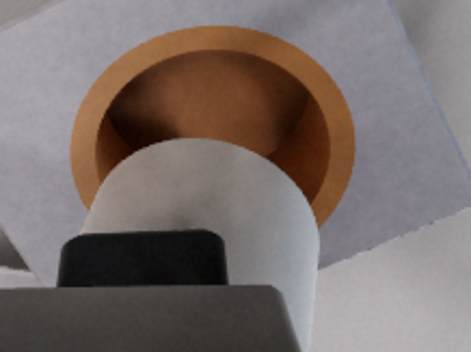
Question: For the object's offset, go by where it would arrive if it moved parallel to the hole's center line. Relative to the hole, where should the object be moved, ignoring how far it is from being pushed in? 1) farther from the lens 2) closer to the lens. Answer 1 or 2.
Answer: 2
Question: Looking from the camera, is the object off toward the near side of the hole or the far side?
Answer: Far side
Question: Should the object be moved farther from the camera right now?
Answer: No
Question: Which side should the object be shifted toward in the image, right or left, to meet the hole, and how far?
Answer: Right, 2.7 mm
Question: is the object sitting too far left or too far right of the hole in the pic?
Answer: too far left
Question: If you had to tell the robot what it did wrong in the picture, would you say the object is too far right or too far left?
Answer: I'd say it's too far left.
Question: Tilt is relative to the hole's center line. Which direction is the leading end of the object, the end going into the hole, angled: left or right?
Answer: right
